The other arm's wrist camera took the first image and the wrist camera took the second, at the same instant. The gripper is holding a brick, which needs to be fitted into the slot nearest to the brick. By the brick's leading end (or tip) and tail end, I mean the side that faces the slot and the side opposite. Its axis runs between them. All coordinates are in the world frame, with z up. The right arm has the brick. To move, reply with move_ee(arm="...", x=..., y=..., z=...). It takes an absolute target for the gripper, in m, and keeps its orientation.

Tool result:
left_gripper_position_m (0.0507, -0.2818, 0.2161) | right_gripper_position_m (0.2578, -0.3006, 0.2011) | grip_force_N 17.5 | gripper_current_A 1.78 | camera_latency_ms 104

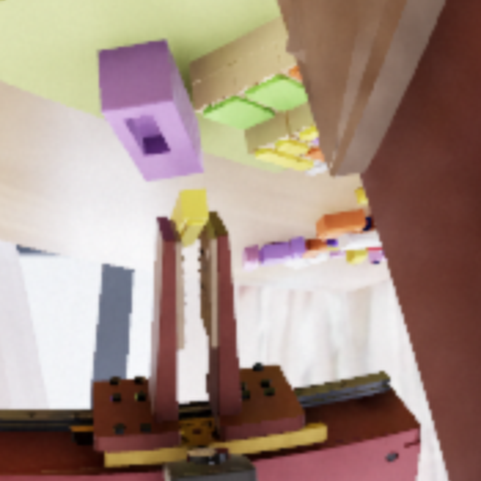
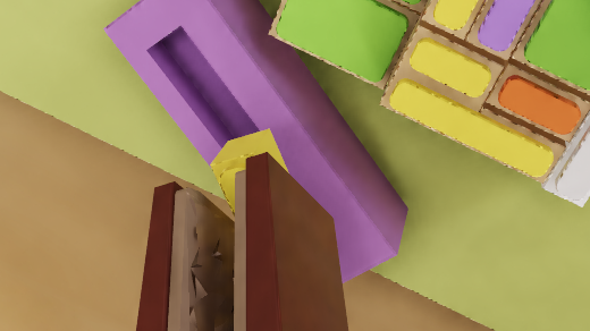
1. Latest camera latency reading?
104 ms
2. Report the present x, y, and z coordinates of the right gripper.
(0.2578, -0.3006, 0.2011)
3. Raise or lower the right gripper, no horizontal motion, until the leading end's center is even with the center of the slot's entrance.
move_ee(arm="right", x=0.2578, y=-0.3006, z=0.1830)
